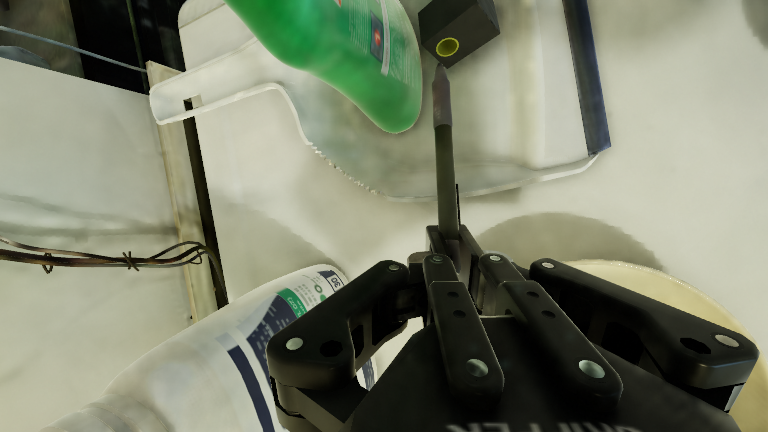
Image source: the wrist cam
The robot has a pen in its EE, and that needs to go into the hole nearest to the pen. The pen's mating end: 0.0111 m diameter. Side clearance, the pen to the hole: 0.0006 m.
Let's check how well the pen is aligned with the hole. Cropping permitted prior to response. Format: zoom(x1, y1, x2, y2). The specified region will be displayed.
zoom(400, 20, 510, 130)
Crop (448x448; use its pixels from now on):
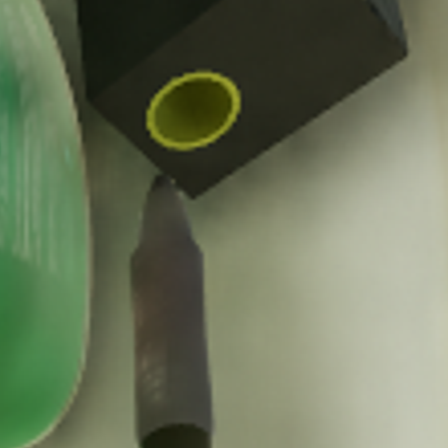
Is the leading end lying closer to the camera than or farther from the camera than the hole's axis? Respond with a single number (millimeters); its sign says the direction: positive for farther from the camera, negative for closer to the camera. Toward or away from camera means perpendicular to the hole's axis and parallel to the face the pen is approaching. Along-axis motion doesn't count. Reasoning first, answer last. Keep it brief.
Leading end at [161, 180], hole at [193, 111]
Gap along the axis ≈ 14.3 mm
Pushed straight in, it lands at [151, 109]
Its miss has a component of 13.3 px closer to the camera
Scale that way ≈ 5.08 px/mm
Offset = 13.3 / 5.08 = 2.6 mm
So: -2.6
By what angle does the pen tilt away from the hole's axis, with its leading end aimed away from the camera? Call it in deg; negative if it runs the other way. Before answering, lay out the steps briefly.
If it were straight, the pen would be seen about 46° from end-on
It's seen about 45° from end-on
Its tail end leans 46 - 45 = 1° closer to the camera, so its leading end points farther from the camera
So: 1
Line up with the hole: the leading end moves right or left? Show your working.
Leading end at [161, 180], hole at [193, 111]
Gap along the axis ≈ 14.3 mm
Pushed straight in, it lands at [151, 109]
Its miss has a component of 40.7 px left
Scale that way ≈ 6.59 px/mm
Offset = 40.7 / 6.59 = 6.2 mm
So: right
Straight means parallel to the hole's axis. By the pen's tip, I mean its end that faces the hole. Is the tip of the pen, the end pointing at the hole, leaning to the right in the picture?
Yes
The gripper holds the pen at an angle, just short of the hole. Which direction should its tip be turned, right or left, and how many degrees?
Left, 3 degrees
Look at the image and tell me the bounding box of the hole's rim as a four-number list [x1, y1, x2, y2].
[153, 78, 232, 143]
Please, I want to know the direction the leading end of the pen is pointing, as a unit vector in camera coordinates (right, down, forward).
[0.02, -0.94, 0.33]
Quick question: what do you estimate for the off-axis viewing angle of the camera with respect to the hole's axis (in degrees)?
44 degrees
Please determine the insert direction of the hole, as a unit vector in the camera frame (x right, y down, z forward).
[-0.04, -0.95, 0.32]
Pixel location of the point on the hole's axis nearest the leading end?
[203, 183]
